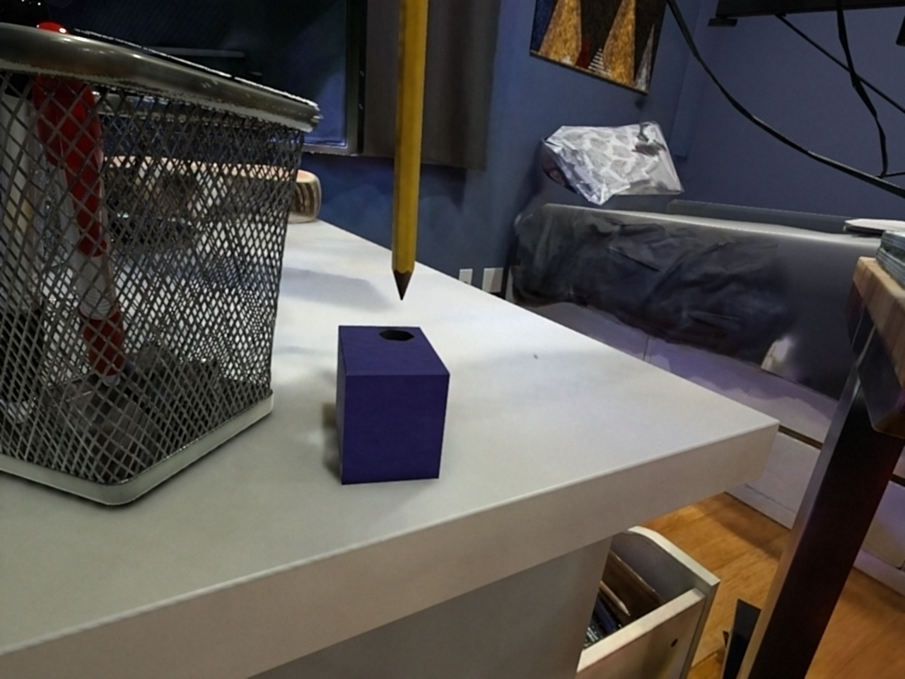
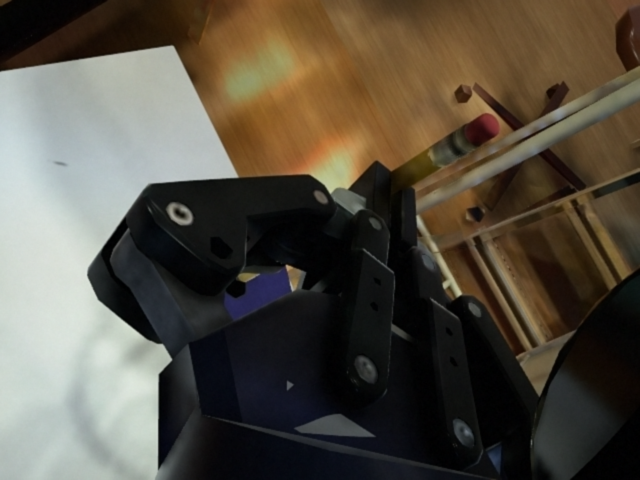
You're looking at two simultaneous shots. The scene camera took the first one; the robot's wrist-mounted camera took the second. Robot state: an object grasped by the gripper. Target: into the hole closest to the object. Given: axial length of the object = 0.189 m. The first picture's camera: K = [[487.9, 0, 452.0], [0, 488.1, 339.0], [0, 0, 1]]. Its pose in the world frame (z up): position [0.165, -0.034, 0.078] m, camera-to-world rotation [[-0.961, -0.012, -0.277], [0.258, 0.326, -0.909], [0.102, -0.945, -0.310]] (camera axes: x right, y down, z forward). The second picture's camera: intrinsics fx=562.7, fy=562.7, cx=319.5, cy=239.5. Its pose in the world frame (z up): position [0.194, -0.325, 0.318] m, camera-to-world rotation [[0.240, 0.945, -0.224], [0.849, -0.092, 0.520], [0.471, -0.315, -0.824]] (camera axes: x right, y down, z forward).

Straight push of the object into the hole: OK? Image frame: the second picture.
No. Move the object 4 mm right. Then guide it straight in.
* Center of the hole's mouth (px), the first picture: [396, 335]
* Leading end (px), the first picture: [401, 300]
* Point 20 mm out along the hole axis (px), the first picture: [400, 281]
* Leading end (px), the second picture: [236, 279]
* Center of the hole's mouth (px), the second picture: [235, 286]
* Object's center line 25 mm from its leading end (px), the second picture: [254, 268]
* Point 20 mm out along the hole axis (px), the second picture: [248, 277]
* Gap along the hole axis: 12 mm
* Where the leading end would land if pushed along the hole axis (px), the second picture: [229, 285]
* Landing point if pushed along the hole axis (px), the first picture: [399, 332]

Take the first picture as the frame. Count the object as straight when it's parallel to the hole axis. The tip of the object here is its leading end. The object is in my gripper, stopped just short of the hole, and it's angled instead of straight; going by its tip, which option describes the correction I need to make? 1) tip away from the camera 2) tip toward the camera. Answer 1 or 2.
2

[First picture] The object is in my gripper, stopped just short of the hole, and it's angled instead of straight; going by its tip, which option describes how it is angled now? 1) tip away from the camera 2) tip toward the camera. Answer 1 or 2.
1

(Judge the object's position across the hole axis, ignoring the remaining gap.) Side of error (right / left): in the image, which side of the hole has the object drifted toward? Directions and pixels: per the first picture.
Right

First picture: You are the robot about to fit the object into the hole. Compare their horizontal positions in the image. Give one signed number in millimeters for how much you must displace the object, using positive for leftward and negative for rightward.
+1 mm
